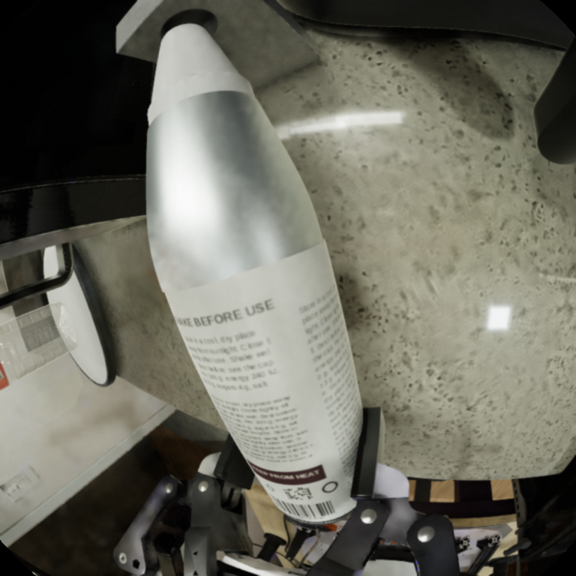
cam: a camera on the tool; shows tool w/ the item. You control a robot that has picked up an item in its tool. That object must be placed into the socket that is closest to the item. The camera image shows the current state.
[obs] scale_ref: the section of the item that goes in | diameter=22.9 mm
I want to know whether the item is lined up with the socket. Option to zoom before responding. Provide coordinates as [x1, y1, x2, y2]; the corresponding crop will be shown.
[60, 0, 300, 240]
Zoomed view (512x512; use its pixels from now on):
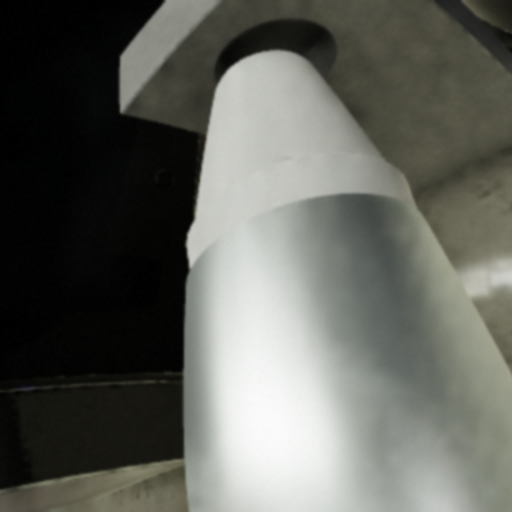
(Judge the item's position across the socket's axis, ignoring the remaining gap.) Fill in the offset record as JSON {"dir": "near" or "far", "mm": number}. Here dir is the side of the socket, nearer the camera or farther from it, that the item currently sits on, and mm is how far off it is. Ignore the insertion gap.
{"dir": "near", "mm": 3}
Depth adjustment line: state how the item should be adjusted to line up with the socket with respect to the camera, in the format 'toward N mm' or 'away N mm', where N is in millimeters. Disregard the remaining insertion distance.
away 3 mm
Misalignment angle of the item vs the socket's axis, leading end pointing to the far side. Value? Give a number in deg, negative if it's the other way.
-3.1
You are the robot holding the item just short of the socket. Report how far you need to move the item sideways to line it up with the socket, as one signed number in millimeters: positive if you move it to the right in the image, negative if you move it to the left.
+3 mm
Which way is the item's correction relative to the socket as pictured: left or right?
Right
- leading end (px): [263, 76]
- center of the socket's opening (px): [275, 63]
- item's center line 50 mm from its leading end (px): [314, 291]
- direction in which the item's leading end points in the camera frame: [-0.27, -0.93, -0.23]
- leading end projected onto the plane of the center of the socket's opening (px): [259, 57]
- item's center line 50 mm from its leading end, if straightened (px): [313, 284]
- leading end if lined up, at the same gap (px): [280, 82]
